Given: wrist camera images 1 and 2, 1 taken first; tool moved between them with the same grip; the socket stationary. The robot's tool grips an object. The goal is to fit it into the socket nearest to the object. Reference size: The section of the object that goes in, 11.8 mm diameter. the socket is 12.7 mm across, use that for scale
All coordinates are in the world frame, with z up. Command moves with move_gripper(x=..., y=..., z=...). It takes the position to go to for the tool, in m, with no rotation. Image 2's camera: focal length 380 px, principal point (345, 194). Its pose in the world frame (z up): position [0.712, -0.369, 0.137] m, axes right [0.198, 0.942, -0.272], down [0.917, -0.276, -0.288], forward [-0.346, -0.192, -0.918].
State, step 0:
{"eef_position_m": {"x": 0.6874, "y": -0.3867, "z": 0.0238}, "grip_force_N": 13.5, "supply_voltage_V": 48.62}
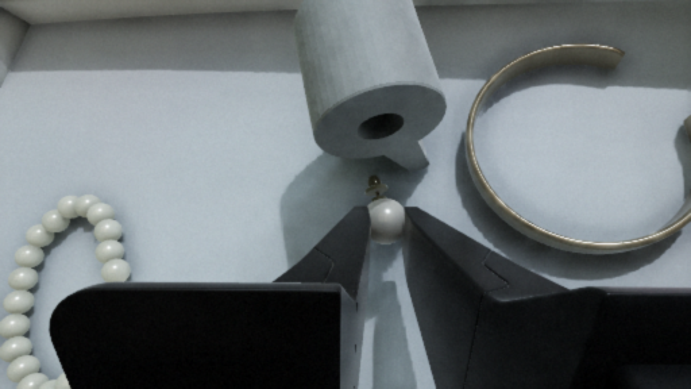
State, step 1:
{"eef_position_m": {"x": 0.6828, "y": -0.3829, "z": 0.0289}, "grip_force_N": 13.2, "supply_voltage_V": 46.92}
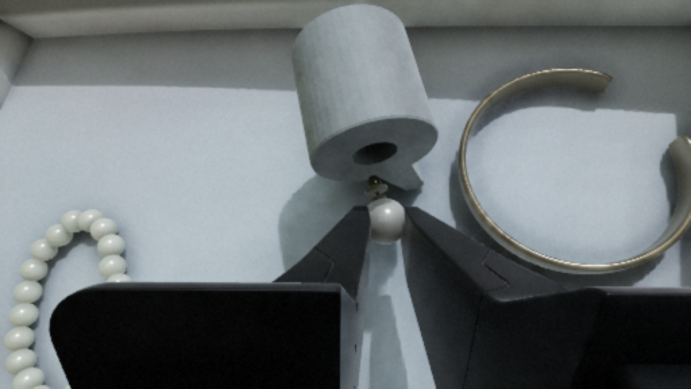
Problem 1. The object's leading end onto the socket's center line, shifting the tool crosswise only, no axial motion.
move_gripper(x=0.6828, y=-0.3797, z=0.0380)
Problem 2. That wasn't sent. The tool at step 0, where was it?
{"x": 0.6874, "y": -0.3867, "z": 0.0238}
